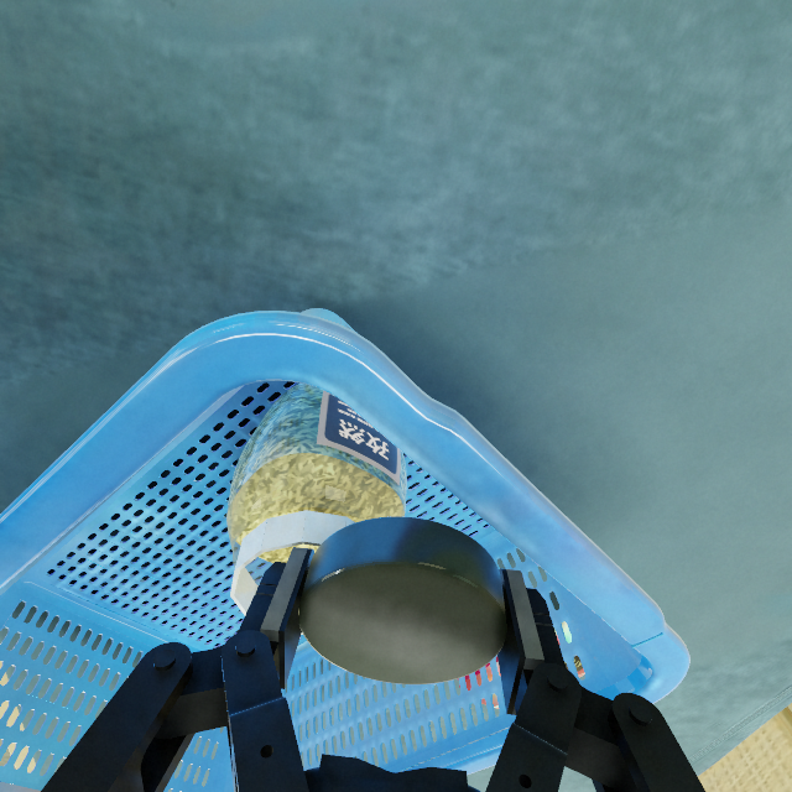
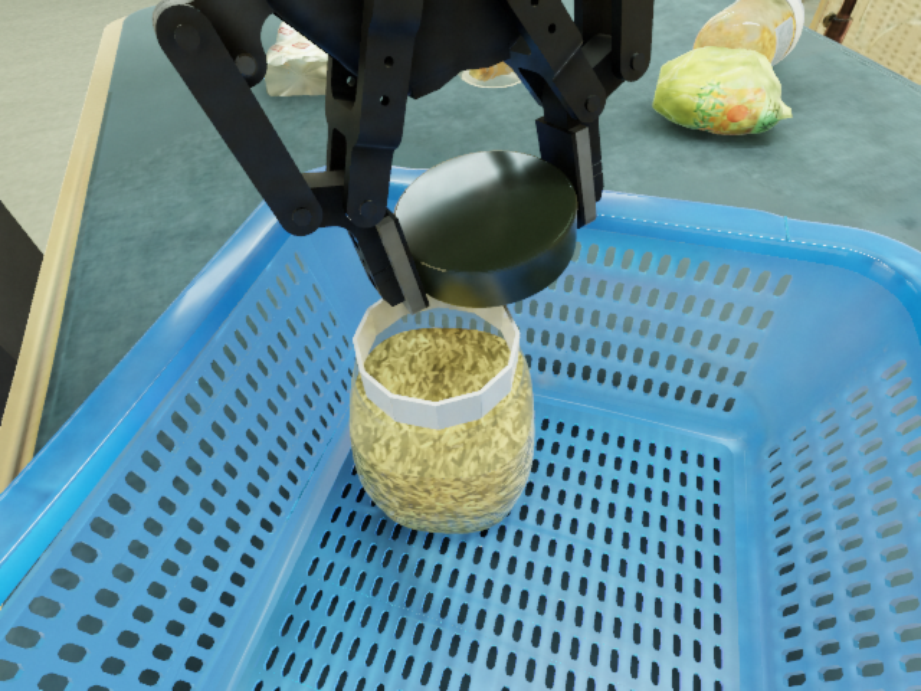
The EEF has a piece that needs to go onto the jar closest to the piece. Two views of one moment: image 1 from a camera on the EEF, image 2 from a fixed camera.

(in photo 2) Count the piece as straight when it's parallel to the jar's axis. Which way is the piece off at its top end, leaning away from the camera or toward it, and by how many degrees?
Toward the camera, 3°
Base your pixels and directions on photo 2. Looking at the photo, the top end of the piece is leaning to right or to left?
left
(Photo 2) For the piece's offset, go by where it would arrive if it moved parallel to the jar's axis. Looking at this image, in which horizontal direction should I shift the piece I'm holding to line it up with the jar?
To the left.
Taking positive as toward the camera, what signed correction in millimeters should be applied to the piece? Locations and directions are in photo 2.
+34.9 mm
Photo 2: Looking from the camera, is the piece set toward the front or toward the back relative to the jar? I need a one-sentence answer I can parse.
It is set toward the back.
